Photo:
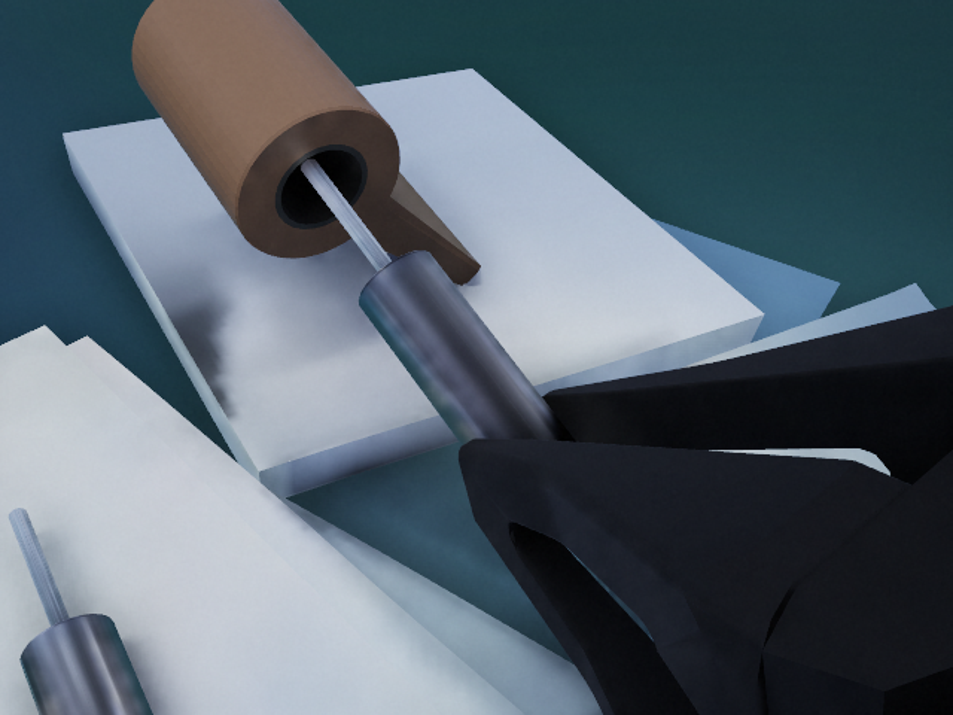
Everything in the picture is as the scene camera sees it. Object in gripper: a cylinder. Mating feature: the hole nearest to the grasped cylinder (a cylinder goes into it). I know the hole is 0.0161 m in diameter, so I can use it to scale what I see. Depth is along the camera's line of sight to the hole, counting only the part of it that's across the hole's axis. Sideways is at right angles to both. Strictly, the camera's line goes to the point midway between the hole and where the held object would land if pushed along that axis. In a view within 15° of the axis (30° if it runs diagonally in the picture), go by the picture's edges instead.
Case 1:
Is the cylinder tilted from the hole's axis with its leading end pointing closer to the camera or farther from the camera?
Closer
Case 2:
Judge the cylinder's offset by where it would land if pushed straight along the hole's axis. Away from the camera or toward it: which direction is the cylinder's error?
Toward the camera.
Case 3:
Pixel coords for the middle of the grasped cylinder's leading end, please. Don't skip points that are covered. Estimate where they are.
(307, 163)
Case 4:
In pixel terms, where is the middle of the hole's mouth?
(322, 188)
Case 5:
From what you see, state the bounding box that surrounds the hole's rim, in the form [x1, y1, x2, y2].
[281, 149, 362, 224]
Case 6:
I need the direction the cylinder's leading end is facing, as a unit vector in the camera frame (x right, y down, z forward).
[-0.59, -0.77, 0.26]
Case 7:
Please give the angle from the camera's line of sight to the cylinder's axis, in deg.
60
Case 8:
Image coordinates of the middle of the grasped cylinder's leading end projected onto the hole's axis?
(324, 190)
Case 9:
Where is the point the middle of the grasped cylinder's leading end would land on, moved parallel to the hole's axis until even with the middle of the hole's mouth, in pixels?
(305, 161)
